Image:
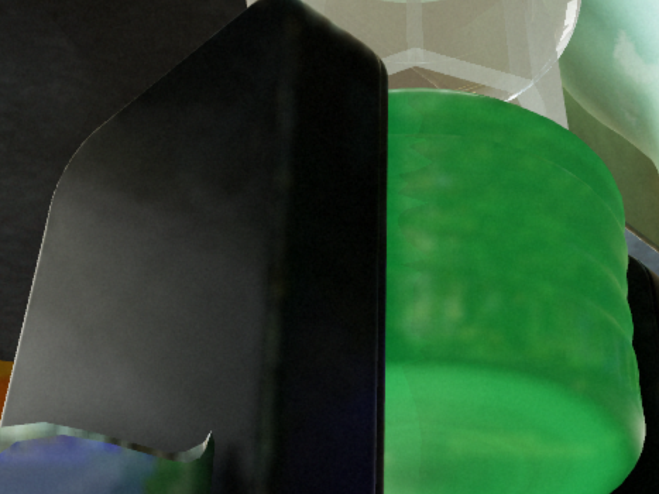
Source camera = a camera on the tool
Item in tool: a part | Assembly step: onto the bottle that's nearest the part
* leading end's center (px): (419, 203)
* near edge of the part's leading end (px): (415, 70)
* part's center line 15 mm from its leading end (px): (419, 419)
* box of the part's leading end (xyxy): [221, 71, 616, 306]
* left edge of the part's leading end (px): (222, 205)
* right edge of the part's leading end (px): (615, 201)
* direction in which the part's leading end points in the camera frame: [-0.01, -0.77, 0.64]
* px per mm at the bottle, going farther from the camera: 10.5
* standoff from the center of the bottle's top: 3.6 mm
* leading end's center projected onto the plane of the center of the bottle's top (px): (418, 162)
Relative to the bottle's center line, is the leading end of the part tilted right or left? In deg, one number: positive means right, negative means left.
1
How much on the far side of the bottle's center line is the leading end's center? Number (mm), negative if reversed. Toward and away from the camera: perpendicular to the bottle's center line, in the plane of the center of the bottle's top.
-0.2
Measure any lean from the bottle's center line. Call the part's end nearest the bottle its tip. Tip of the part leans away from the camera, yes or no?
No
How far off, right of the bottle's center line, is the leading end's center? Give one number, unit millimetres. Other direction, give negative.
-0.1
